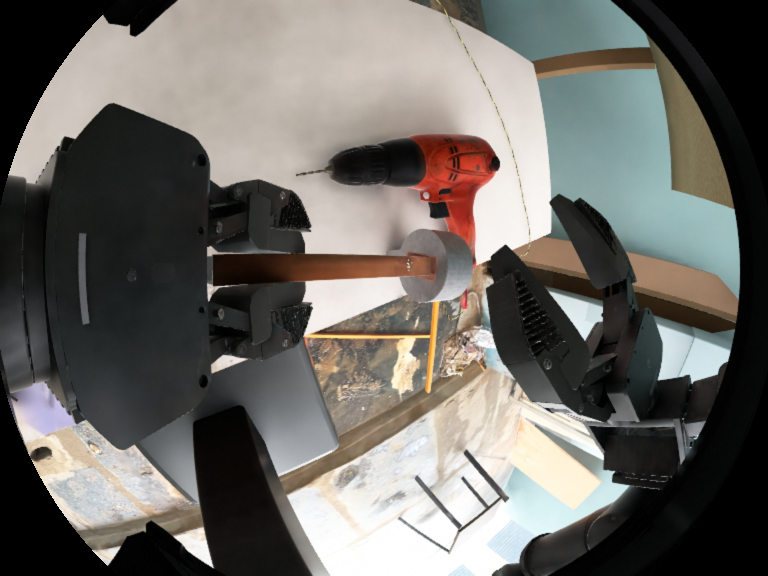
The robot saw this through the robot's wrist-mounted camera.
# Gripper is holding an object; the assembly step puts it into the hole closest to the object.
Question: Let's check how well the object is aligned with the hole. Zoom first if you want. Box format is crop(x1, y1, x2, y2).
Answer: crop(240, 170, 440, 370)
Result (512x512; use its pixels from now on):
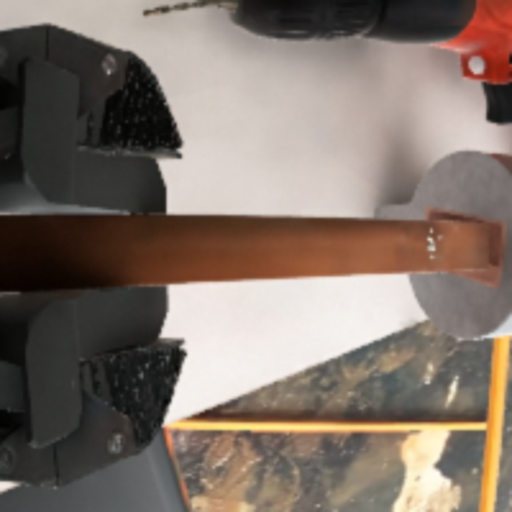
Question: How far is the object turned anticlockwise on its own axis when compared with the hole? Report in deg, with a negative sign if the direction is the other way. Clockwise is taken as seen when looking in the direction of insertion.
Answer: 7.9
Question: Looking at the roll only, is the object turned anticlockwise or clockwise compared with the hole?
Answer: Anticlockwise
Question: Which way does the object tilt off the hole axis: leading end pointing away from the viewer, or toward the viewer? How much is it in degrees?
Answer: 8.7° away
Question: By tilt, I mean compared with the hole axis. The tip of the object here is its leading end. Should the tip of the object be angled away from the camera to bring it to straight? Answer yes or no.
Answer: no
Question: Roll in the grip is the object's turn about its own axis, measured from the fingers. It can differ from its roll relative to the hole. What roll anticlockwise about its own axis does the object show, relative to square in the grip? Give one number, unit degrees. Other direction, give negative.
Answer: -1.9
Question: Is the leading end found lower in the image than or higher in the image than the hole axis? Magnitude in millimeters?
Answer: 0.1 mm lower
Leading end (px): (449, 245)
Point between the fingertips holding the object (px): (153, 249)
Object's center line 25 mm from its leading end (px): (406, 245)
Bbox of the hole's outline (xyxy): [423, 209, 503, 284]
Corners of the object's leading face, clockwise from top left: (413, 221), (489, 222), (487, 270), (413, 265)
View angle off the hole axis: 48.0°
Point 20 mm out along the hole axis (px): (423, 244)
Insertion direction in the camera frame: [0.83, -0.05, 0.56]
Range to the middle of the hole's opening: 28.6 cm
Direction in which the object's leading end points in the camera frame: [0.73, -0.06, 0.68]
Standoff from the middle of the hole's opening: 6.4 mm
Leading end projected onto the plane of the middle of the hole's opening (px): (461, 245)
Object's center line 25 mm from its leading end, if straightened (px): (400, 245)
